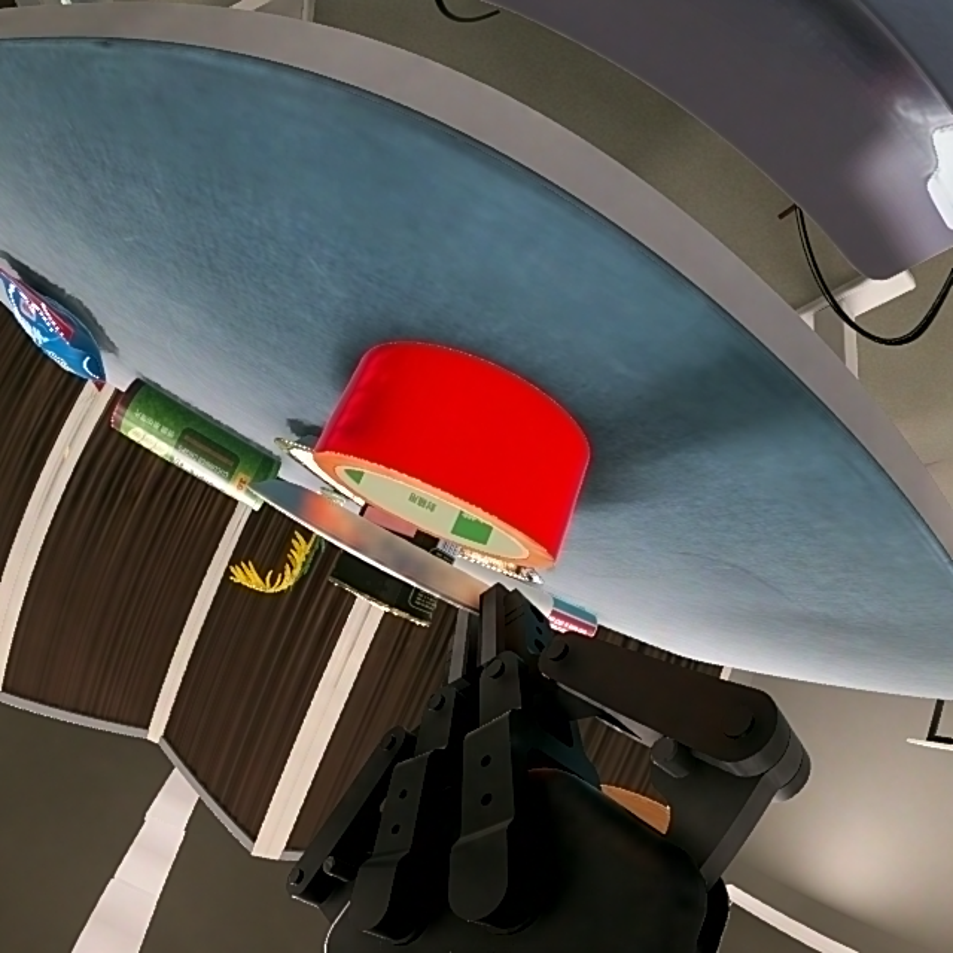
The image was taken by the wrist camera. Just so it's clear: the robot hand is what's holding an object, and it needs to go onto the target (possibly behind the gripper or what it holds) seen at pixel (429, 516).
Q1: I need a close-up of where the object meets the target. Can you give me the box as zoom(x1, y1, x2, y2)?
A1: zoom(110, 310, 600, 800)
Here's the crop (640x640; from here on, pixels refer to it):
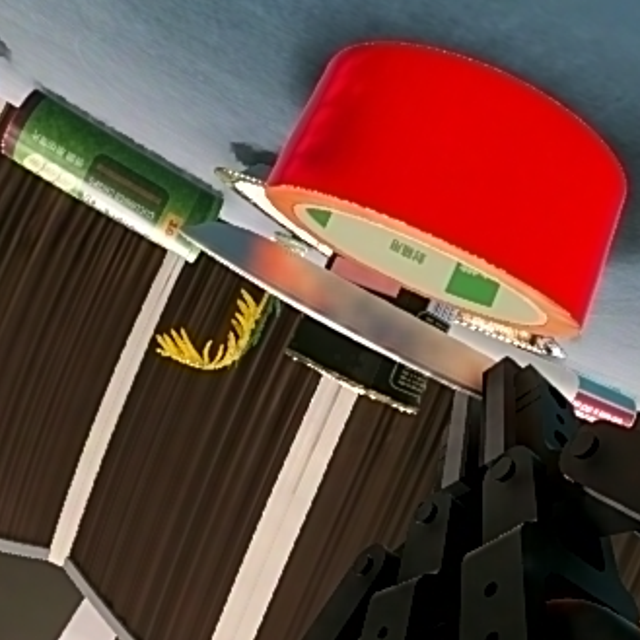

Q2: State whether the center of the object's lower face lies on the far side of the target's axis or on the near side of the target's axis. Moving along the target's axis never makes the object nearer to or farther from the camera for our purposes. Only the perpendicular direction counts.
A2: far side

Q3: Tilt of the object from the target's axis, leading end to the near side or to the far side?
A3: near side

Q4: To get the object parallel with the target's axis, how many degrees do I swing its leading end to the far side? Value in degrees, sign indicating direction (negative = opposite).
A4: 3
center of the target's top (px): (417, 270)
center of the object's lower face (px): (383, 304)
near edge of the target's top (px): (435, 237)
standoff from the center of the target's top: 10.9 mm
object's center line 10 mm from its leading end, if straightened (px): (371, 331)
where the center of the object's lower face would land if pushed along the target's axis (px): (397, 275)
